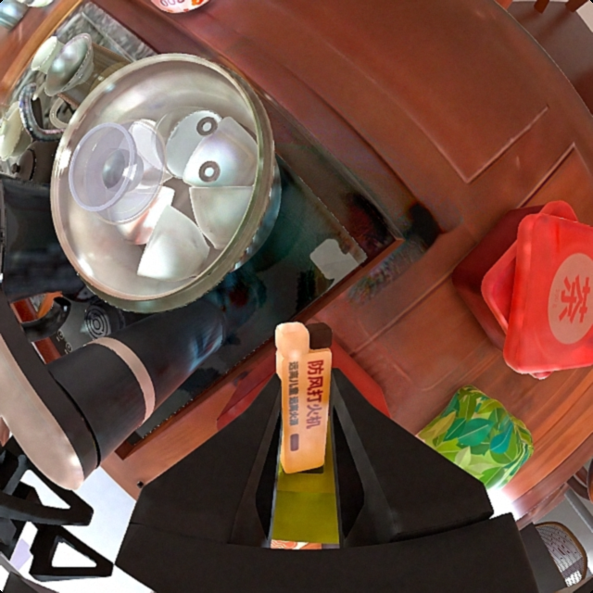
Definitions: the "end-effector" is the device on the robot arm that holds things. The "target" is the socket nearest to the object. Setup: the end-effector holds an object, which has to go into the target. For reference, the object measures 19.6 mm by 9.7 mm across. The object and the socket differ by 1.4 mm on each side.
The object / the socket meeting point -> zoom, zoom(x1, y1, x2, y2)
zoom(220, 310, 420, 510)
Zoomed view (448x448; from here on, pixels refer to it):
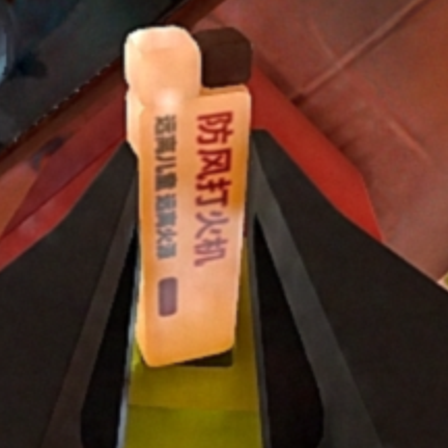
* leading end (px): [184, 346]
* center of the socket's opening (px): [184, 346]
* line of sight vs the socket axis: 46°
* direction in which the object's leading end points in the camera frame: [0.00, 0.96, 0.27]
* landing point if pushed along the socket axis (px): [184, 354]
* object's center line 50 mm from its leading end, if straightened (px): [182, 142]
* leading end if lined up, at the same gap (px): [183, 338]
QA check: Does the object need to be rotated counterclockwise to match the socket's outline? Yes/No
No
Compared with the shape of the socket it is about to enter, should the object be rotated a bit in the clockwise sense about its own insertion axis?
Yes
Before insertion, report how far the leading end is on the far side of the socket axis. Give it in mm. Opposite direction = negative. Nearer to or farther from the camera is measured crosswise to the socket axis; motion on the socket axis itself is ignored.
-2.8
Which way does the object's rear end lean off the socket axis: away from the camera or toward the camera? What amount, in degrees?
toward, 5°
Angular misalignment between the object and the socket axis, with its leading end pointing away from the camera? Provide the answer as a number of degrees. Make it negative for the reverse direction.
5
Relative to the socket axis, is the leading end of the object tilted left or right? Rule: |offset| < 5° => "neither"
neither
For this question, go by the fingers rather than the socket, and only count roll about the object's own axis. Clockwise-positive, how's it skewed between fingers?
-17°
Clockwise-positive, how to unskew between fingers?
+17°
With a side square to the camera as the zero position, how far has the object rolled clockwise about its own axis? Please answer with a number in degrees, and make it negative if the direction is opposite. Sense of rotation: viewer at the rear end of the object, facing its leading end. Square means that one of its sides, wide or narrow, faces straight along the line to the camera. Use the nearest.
-17
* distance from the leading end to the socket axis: 2.8 mm
